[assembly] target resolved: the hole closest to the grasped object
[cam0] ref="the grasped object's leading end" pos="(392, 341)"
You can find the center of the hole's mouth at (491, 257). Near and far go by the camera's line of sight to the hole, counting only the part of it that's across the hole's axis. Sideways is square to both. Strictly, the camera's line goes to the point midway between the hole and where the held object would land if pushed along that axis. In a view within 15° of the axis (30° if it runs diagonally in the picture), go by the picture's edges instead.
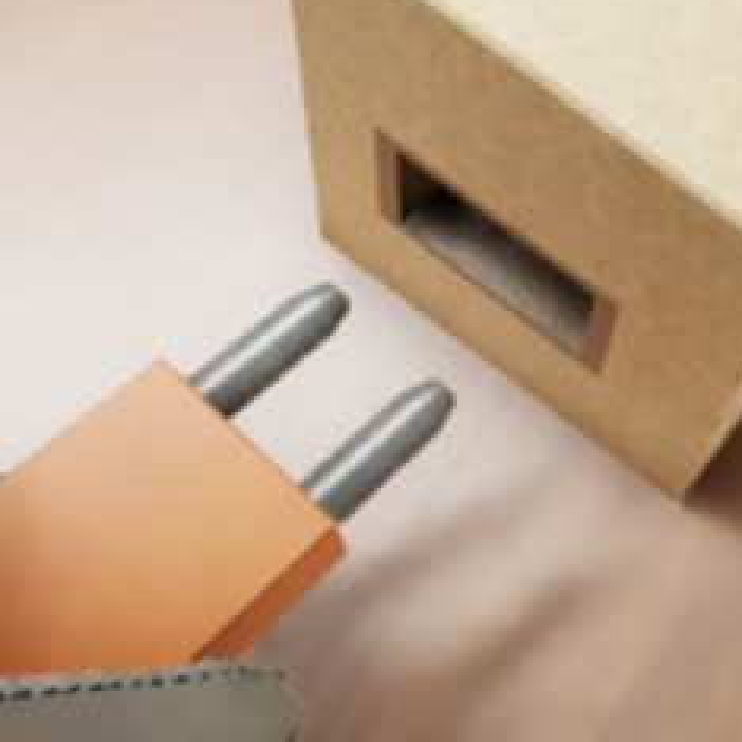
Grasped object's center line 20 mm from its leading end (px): (193, 511)
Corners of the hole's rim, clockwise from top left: (396, 150), (595, 296), (580, 356), (398, 221)
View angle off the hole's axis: 70 degrees
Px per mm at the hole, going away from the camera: 3.4
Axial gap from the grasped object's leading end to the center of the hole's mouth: 14.1 mm
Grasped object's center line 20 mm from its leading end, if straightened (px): (204, 519)
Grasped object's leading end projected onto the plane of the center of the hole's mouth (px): (500, 239)
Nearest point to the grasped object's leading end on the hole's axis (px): (386, 357)
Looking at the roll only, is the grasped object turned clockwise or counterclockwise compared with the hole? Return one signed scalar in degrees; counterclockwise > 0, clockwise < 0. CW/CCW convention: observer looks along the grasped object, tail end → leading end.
-1
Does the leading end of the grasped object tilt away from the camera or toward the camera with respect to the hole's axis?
Toward
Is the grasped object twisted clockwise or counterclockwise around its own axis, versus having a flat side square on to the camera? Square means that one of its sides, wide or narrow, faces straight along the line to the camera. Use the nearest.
Counterclockwise
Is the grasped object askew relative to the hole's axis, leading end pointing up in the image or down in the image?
Down
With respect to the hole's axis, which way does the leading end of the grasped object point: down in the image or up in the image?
Down
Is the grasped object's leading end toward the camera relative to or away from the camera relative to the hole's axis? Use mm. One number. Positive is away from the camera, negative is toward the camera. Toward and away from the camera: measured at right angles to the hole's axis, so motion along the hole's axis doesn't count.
-5.5
